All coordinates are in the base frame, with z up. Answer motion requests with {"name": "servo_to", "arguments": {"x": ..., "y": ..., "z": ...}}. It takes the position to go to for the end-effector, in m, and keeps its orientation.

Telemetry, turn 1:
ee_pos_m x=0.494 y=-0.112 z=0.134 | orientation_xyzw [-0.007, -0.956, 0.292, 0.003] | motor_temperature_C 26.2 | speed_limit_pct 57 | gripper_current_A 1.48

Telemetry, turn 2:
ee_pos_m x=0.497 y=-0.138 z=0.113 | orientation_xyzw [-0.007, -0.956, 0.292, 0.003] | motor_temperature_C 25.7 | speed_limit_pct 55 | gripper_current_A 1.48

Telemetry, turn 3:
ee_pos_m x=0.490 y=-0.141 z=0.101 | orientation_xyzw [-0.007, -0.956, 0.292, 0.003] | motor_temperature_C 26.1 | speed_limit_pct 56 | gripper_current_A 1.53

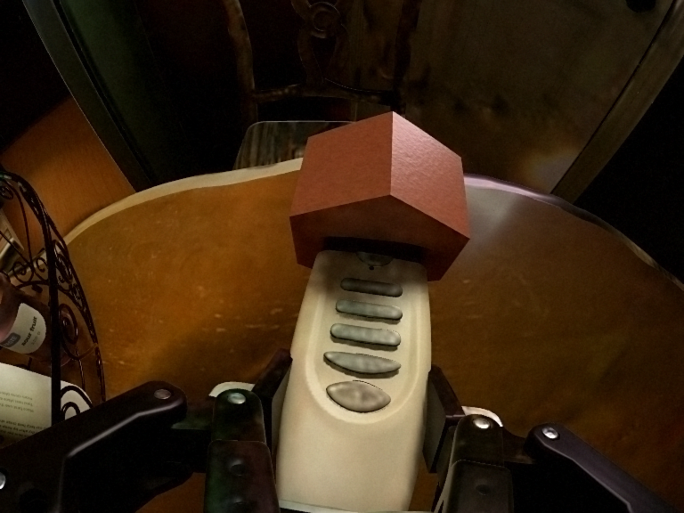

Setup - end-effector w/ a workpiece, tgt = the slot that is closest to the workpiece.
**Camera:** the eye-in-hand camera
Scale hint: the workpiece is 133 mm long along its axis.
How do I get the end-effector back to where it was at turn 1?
{"name": "servo_to", "arguments": {"x": 0.494, "y": -0.112, "z": 0.134}}
